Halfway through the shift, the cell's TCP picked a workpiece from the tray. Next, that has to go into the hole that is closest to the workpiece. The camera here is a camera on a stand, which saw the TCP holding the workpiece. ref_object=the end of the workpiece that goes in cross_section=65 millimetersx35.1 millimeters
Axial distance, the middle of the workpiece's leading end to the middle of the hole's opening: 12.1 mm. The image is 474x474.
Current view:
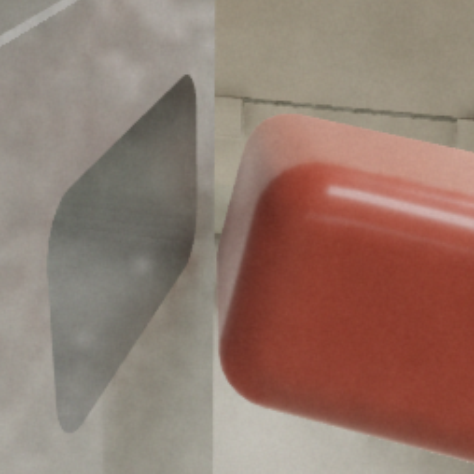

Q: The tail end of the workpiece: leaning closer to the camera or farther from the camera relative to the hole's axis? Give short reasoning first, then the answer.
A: If it were straight, the workpiece would be seen about 77° from end-on
It's seen about 94° from end-on
Its tail end leans 94 - 77 = 17° farther from the camera, so its leading end points closer to the camera
So: farther

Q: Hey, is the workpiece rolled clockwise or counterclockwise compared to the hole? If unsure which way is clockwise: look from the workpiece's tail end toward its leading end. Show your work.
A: Across its leading end, its midline runs from x=211, y=311 to x=255, y=144
Matched to the hole, that would run from x=212, y=302 to x=255, y=150
So it's rolled about 13° clockwise
So: clockwise

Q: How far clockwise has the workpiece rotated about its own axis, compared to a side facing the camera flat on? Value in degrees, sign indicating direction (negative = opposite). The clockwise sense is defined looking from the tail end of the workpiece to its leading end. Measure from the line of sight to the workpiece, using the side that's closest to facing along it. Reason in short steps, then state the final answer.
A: Across its leading end, its midline runs from x=211, y=311 to x=255, y=144
Square to the camera, that would run from x=212, y=315 to x=254, y=143
So it's rolled about 13° counterclockwise
So: -13

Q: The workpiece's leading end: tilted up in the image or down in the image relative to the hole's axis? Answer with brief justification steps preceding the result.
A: Leading end at x=233, y=229
30 mm back along its center line: x=426, y=275
If it were straight, that would be at x=437, y=254
The difference has a component of 22.5 px down in the image
At about 6.63 px/mm, that's 22.5 / 6.63 = 3.4 mm
Its tail end leans asin(3.4 / 30) = 7° that way, so its leading end points up in the image
So: up

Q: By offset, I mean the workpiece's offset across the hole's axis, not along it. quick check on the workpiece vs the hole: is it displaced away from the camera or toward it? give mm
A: away from the camera, 11.5 mm

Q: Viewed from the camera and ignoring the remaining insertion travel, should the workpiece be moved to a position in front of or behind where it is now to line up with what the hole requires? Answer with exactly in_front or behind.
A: in_front

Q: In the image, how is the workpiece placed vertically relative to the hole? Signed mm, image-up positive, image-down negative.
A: +2.8 mm
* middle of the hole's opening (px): x=136, y=235
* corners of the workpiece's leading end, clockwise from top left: x=249, y=119, x=264, y=180, x=211, y=378, x=211, y=263
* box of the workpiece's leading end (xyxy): [211, 119, 264, 378]
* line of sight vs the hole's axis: 72°
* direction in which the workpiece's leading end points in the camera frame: [-0.96, -0.23, 0.15]
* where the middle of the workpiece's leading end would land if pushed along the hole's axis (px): x=160, y=220
